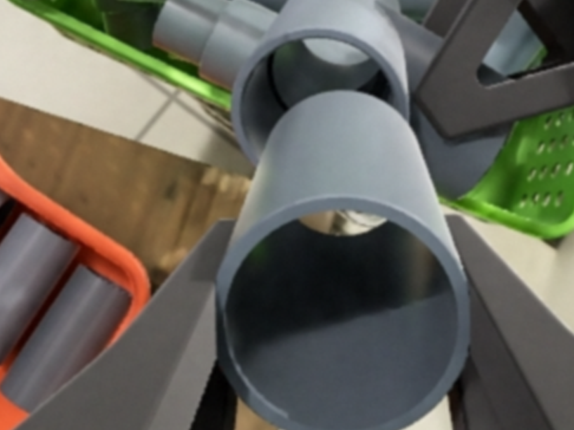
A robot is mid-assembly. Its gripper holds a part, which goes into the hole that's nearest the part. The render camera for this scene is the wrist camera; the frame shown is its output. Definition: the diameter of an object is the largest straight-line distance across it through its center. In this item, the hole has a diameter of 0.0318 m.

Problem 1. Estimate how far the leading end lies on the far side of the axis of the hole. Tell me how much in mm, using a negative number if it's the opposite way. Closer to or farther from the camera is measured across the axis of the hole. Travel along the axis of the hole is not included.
4.6
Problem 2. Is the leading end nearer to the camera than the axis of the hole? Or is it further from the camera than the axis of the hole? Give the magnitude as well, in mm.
4.6 mm further
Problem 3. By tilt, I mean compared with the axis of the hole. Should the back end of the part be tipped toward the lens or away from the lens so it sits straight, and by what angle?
Away from the lens, 7°
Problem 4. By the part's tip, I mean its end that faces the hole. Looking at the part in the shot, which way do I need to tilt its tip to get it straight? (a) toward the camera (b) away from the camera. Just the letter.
a
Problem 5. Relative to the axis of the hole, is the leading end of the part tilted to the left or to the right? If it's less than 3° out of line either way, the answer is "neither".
neither
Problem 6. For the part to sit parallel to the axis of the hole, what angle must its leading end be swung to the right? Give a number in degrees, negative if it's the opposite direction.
2
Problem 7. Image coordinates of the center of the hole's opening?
(319,113)
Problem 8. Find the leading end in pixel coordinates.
(342,168)
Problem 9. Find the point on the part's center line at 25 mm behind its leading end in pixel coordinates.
(341,218)
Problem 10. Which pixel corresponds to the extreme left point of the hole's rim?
(242,98)
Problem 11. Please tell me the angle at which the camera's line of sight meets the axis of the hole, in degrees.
21
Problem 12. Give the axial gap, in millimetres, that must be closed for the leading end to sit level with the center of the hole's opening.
14.3 mm
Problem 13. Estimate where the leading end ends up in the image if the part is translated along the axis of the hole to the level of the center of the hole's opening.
(346,140)
